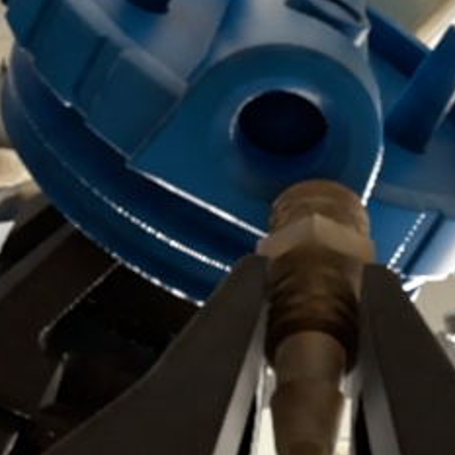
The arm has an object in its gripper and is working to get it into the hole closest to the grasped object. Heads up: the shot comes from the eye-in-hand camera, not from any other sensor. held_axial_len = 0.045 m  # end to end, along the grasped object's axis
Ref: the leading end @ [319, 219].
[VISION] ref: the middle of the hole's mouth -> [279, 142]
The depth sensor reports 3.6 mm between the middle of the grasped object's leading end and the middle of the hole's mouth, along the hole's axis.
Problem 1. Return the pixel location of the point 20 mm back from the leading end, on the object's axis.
[313, 308]

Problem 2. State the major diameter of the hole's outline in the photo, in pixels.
126

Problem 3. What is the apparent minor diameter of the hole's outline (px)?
114

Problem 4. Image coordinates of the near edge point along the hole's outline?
[284, 83]

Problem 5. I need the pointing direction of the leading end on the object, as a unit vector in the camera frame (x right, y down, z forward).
[0.03, -0.35, 0.93]

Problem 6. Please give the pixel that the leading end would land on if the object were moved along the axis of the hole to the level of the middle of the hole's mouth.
[320, 207]

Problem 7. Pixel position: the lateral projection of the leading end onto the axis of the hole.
[277, 153]

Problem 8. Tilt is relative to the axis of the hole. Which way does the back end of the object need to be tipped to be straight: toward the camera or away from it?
The back end needs to be tipped toward the camera.

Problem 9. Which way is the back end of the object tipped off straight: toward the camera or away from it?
The back end is tipped away from the camera.

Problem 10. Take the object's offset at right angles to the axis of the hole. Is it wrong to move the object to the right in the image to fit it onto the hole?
Yes

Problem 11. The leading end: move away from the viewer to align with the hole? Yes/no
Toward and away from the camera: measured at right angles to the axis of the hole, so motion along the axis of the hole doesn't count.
No
